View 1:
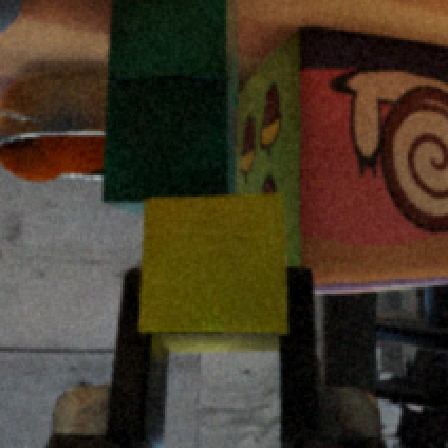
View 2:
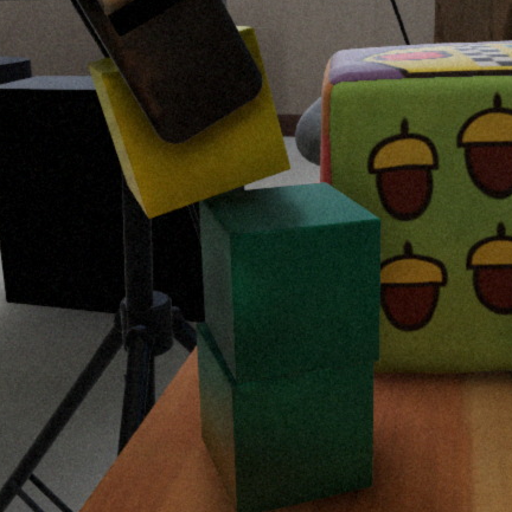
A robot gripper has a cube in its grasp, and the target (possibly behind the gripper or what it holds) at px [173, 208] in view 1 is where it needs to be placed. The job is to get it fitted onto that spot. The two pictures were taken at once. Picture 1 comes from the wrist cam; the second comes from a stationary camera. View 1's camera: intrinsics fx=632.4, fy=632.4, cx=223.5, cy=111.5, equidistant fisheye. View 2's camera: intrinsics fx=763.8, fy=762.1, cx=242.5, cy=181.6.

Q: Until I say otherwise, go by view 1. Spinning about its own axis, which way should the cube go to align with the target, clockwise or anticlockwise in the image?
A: It should go clockwise.
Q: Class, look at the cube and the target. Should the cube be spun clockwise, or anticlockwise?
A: clockwise
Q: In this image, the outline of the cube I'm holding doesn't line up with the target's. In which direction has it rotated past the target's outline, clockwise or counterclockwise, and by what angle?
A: Counterclockwise, 2°.
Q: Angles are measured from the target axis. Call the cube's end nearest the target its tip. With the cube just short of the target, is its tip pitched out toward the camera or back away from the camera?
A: Back away from the camera
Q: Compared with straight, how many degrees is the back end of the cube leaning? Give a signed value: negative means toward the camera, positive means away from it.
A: -13°
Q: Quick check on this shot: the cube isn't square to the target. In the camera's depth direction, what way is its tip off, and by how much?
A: Away from the camera, 13°
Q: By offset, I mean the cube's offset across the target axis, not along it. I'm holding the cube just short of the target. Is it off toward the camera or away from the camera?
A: It's off toward the camera.
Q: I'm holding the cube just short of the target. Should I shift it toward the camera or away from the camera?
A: I should shift it away from the camera.
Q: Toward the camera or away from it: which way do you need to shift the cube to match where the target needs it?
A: Away
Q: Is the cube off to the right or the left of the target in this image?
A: The right
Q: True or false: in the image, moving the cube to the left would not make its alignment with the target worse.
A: True
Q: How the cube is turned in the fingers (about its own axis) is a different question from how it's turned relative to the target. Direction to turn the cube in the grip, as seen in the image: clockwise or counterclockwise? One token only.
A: clockwise
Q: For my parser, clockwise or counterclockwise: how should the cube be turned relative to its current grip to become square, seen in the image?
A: clockwise
